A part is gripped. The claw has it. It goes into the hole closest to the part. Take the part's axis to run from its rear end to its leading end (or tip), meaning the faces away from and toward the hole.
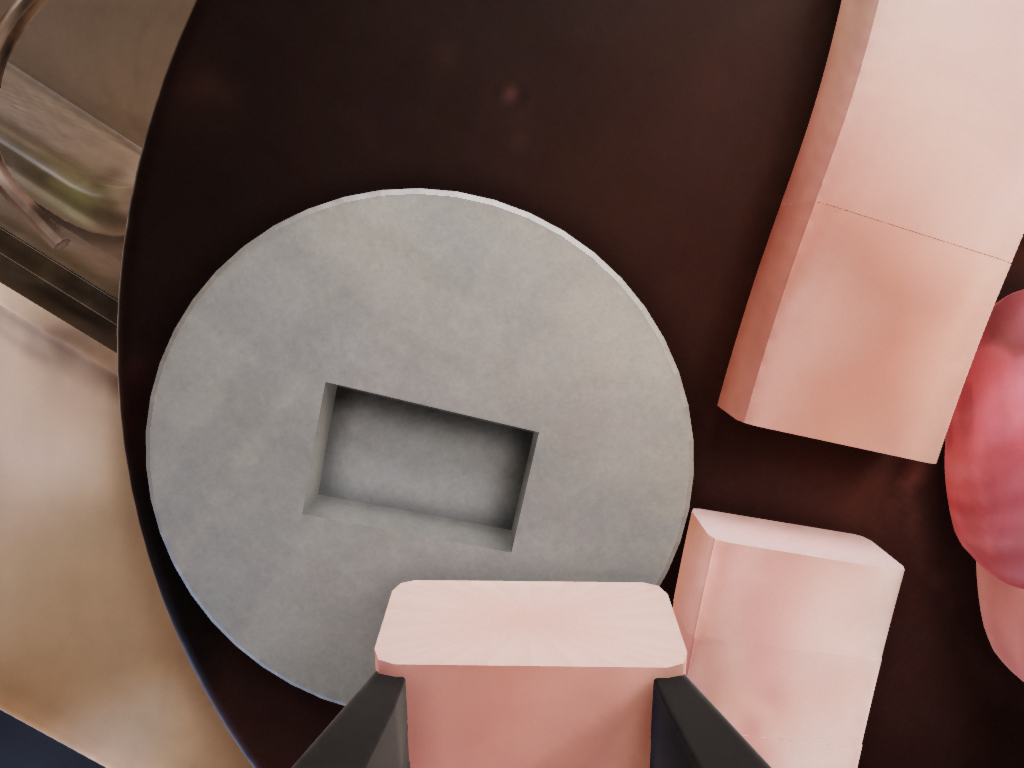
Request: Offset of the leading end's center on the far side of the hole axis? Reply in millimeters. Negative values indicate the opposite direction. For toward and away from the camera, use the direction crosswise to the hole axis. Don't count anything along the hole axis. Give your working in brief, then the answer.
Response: Leading end at (530, 651), hole at (419, 471)
Gap along the axis ≈ 29.7 mm
Pushed straight in, it lands at (526, 568)
Its miss has a component of 81.1 px away from the camera
Scale that way ≈ 5.09 px/mm
Offset = 81.1 / 5.09 = 15.9 mm
Final answer: +15.9
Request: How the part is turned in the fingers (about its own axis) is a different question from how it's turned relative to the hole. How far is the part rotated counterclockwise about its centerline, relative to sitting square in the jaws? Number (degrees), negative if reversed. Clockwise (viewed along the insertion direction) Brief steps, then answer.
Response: Across its leading end, its midline runs from (404, 652) to (656, 650)
Square in the fingers, that would run from (404, 651) to (656, 652)
So it's rolled about 1° counterclockwise
Final answer: +1
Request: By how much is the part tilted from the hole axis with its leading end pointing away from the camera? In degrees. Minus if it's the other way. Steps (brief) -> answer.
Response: If it were straight, the part would be seen about 30° from end-on
It's seen about 36° from end-on
Its rear end leans 36 - 30 = 6° away from the camera, so its leading end points toward the camera
Final answer: -6
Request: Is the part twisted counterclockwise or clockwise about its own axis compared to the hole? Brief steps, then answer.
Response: Across its leading end, its midline runs from (404, 652) to (656, 650)
Matched to the hole, that would run from (405, 627) to (652, 675)
So it's rolled about 13° counterclockwise
Final answer: Counterclockwise
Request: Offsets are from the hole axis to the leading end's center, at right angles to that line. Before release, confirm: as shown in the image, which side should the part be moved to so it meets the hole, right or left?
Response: Left
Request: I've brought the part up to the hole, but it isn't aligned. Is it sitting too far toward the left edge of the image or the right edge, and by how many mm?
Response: The right edge, 22.4 mm
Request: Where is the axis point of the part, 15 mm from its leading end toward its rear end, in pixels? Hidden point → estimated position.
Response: (531, 724)
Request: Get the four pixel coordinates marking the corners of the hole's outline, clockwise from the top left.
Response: (324, 382), (540, 427), (510, 556), (301, 513)
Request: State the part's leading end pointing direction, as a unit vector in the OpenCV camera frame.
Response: [0.01, -0.29, 0.96]
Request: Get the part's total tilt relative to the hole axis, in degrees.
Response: 7°
